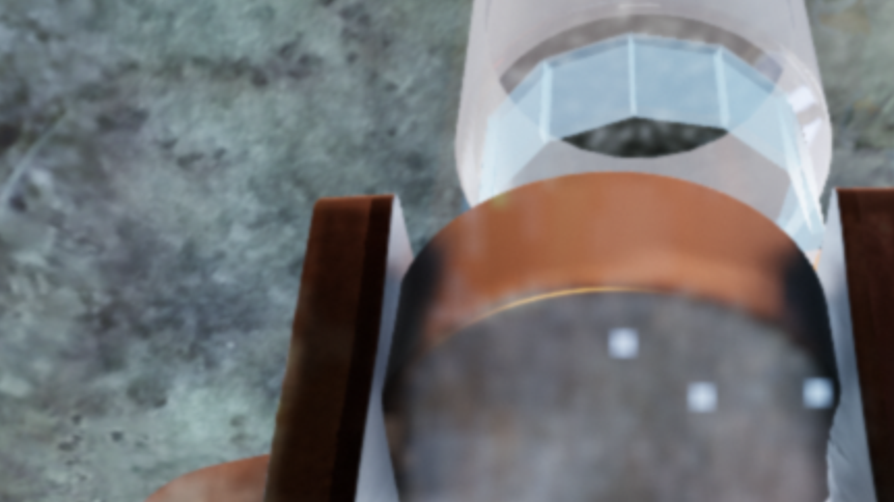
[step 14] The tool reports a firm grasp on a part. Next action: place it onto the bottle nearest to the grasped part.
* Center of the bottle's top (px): [648, 246]
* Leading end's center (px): [612, 339]
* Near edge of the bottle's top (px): [647, 105]
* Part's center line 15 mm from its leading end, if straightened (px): [613, 461]
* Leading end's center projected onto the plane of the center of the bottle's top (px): [611, 257]
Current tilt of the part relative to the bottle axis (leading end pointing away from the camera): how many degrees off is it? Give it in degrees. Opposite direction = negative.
2
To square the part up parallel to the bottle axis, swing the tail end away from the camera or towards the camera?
Away
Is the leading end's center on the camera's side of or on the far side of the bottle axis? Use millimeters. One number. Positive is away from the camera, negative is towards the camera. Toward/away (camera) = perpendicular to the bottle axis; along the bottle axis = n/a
1.4
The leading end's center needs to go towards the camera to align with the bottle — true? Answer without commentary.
Yes
